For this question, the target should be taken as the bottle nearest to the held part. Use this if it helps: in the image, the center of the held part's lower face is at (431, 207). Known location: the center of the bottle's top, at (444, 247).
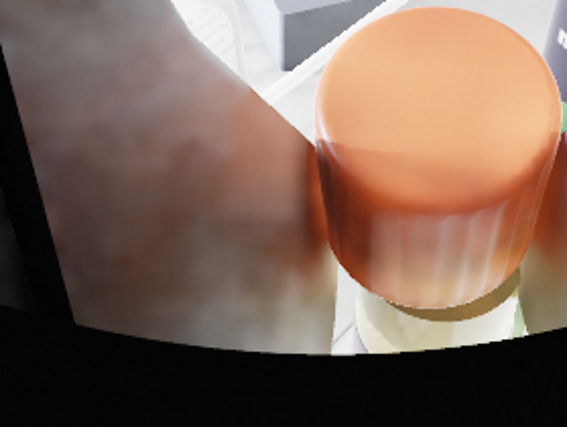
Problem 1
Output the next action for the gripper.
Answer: Swing the held part's top 10° farther from the camera, pivoting on its bottom. Shift the held part 2 mm right and 3 mm farther from the camera. Then slide it straight on.
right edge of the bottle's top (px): (527, 256)
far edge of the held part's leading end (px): (442, 119)
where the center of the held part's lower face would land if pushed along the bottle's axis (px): (424, 263)
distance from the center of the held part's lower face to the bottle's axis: 3 mm
